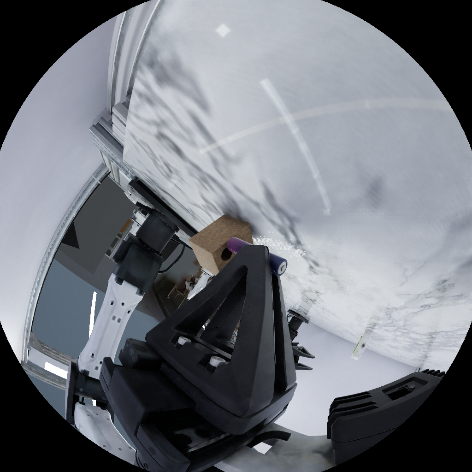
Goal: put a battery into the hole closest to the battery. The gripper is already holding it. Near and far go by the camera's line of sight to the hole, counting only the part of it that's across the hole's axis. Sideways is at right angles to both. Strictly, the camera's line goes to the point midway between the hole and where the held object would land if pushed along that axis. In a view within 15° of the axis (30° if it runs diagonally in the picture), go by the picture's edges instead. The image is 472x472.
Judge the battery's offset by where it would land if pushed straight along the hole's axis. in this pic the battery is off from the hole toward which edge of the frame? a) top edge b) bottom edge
a
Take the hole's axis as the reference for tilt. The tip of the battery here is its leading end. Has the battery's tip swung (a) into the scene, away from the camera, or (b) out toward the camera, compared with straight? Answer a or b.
a
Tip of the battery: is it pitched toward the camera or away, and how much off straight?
Away, 7°
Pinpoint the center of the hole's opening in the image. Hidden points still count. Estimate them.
(226, 254)
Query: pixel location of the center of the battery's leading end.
(232, 243)
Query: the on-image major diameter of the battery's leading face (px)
15 px
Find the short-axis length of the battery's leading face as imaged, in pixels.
11 px
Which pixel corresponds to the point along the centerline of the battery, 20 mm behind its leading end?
(252, 253)
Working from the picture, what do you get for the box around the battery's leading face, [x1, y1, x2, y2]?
[226, 236, 237, 250]
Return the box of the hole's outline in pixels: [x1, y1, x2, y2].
[221, 247, 232, 261]
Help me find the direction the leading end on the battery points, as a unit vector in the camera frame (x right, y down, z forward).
[-0.63, -0.27, 0.73]
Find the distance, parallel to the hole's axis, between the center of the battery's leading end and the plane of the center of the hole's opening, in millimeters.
3 mm
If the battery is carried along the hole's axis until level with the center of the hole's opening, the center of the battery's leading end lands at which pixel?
(229, 242)
